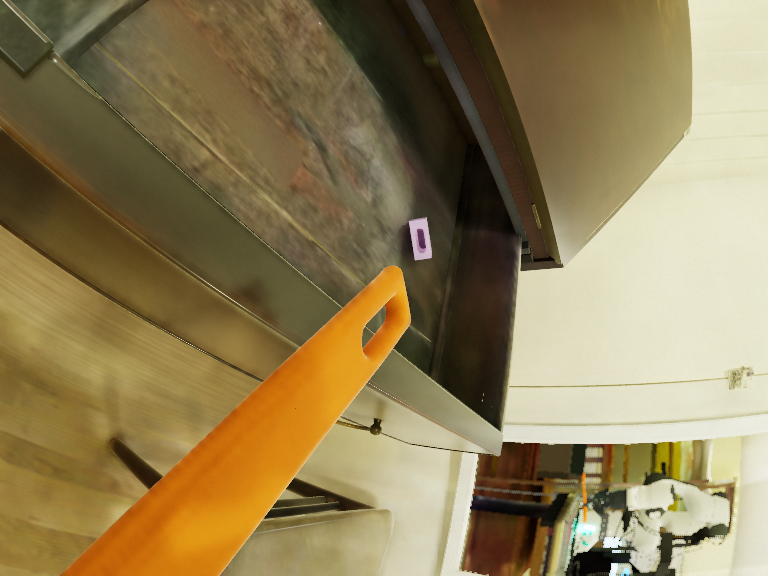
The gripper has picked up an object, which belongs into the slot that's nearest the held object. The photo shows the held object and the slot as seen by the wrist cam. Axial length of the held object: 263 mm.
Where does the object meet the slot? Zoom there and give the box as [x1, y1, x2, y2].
[230, 120, 520, 410]
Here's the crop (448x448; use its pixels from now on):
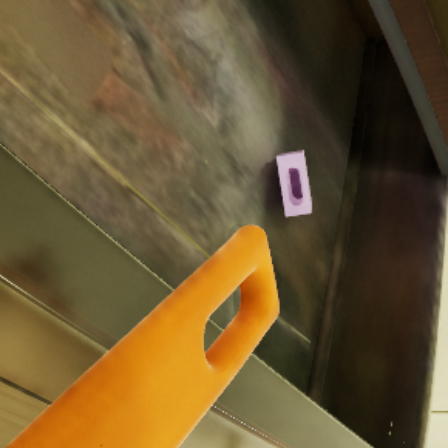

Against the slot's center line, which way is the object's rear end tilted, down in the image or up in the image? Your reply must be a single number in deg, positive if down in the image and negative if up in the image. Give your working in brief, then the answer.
Leading end at (262, 270)
50 mm back along its center line: (146, 408)
If it were straight, that would be at (228, 355)
The difference has a component of 65.6 px down in the image
At about 6.79 px/mm, that's 65.6 / 6.79 = 9.7 mm
Its rear end leans asin(9.7 / 50) = 11° that way, so its leading end points up in the image
Final answer: 11

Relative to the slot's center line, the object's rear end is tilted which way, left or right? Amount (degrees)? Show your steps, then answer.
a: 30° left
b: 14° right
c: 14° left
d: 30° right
Leading end at (262, 270)
50 mm back along its center line: (146, 408)
If it were straight, that would be at (228, 355)
The difference has a component of 88.1 px left
At about 7.29 px/mm, that's 88.1 / 7.29 = 12.1 mm
Its rear end leans asin(12.1 / 50) = 14° that way, so its leading end points right
Final answer: c
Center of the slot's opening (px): (294, 186)
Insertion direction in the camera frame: [0.13, -0.20, 0.97]
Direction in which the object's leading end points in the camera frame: [0.36, -0.38, 0.85]

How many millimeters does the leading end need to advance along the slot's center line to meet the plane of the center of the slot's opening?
Can't tell exactly when looking along the axis: roughly 203 to 239 mm. A side view would settle it.
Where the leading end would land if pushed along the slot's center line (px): (296, 184)
